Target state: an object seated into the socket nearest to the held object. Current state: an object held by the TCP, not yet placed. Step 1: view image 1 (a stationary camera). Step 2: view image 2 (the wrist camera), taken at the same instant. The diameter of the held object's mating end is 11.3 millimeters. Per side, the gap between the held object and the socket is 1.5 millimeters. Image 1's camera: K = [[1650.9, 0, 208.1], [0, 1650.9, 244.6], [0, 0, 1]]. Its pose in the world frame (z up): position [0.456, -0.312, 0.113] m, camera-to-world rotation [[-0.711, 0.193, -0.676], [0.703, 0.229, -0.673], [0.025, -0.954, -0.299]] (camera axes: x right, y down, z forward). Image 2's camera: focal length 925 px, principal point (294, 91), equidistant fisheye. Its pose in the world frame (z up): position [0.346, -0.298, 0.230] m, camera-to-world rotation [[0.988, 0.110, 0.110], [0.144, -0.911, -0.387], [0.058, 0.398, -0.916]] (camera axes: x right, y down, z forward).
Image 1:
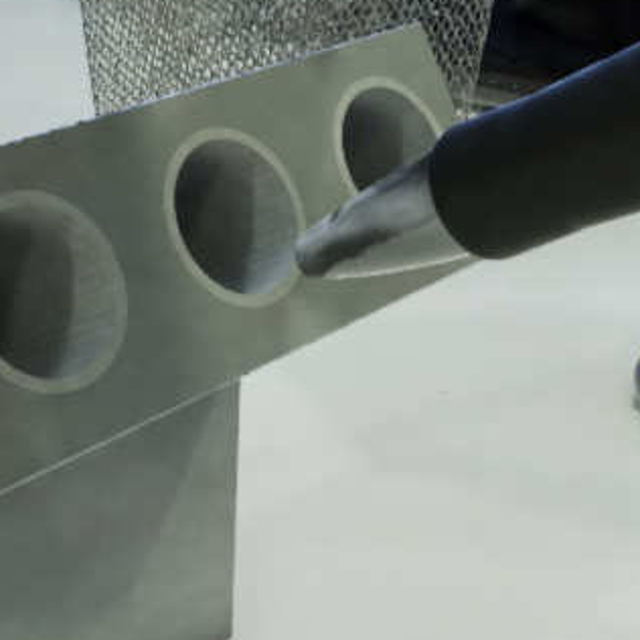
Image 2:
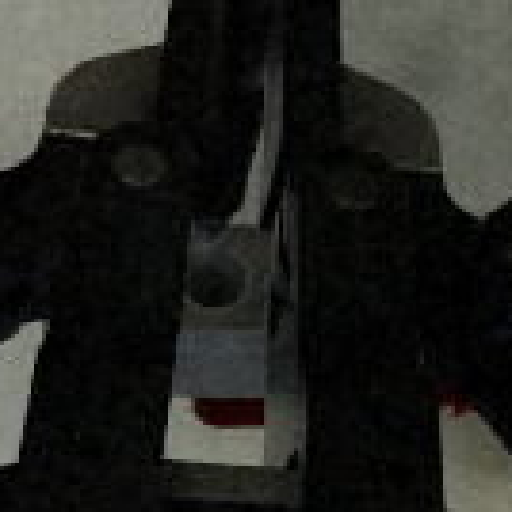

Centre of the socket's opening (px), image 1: (237, 216)
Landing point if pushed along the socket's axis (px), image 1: (272, 271)
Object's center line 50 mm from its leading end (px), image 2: (230, 98)
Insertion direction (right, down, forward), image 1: [-0.63, 0.25, 0.73]
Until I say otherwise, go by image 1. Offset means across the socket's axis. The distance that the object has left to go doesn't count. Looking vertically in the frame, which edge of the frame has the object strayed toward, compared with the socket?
The bottom edge
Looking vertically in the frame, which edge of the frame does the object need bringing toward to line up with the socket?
The top edge
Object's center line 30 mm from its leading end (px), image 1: (585, 152)
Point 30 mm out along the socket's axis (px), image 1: (493, 110)
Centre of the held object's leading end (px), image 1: (312, 256)
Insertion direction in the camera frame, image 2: [-0.15, 0.61, 0.78]
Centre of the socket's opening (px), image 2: (213, 277)
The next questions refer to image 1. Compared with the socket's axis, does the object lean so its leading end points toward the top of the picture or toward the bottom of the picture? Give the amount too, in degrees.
Down, 1°
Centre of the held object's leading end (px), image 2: (207, 241)
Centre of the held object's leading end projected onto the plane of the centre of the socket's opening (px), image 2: (205, 253)
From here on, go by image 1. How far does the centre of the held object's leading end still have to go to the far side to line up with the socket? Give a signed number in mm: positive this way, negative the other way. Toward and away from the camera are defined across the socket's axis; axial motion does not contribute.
-1.5
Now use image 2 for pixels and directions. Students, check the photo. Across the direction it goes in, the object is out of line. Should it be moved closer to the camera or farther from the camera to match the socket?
Closer
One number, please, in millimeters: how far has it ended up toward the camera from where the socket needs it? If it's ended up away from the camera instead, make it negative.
-5.4 mm
